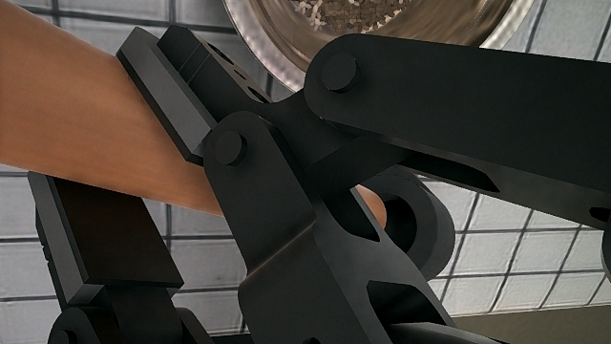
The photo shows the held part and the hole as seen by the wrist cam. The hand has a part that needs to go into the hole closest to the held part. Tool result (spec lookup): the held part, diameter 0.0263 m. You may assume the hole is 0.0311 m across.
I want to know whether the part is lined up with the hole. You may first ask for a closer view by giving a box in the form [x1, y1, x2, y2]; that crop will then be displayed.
[280, 130, 460, 310]
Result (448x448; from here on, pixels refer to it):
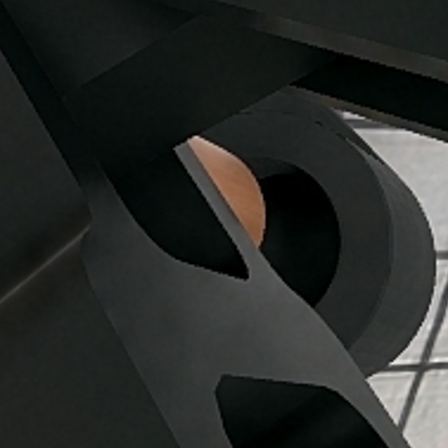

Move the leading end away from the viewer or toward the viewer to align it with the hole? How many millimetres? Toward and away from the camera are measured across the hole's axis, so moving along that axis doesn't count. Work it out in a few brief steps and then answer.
Leading end at (198, 221), hole at (255, 243)
Gap along the axis ≈ 8.1 mm
Pushed straight in, it lands at (216, 227)
Its miss has a component of 41.2 px away from the viewer
Scale that way ≈ 5.16 px/mm
Offset = 41.2 / 5.16 = 8.0 mm
Answer: Toward, 8.0 mm

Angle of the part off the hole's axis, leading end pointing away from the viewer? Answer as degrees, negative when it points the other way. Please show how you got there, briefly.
If it were straight, the part would be seen about 26° from end-on
It's seen about 26° from end-on
Its back end leans 26 - 26 = 0°
Answer: 0
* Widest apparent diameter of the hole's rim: 176 px
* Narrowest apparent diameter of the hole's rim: 163 px
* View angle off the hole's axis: 23°
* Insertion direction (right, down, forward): [0.51, 0.24, 0.83]
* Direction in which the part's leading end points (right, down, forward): [0.52, 0.24, 0.82]
